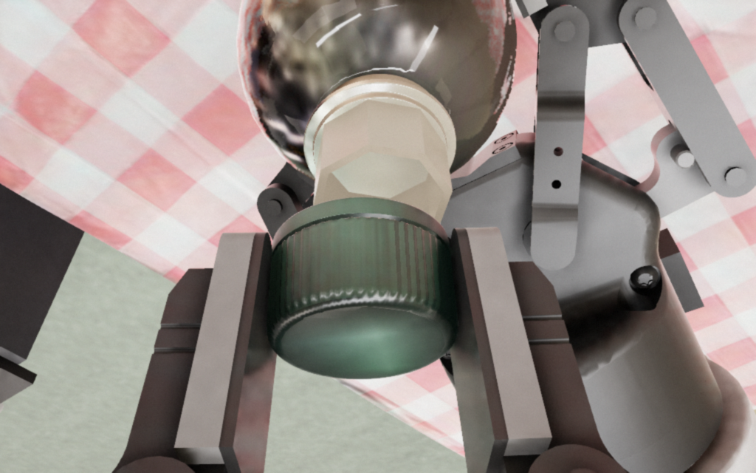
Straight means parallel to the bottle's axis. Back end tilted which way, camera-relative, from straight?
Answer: Away from the camera.
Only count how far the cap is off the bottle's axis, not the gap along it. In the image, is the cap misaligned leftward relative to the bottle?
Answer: Yes
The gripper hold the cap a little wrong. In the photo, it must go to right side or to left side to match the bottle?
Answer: Right side
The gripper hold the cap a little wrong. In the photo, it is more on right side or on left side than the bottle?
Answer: Left side
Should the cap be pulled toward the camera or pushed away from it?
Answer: pulled
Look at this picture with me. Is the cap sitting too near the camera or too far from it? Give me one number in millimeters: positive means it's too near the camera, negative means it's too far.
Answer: -4.0 mm
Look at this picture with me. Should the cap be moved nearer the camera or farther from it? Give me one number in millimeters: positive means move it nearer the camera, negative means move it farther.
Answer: +4.0 mm
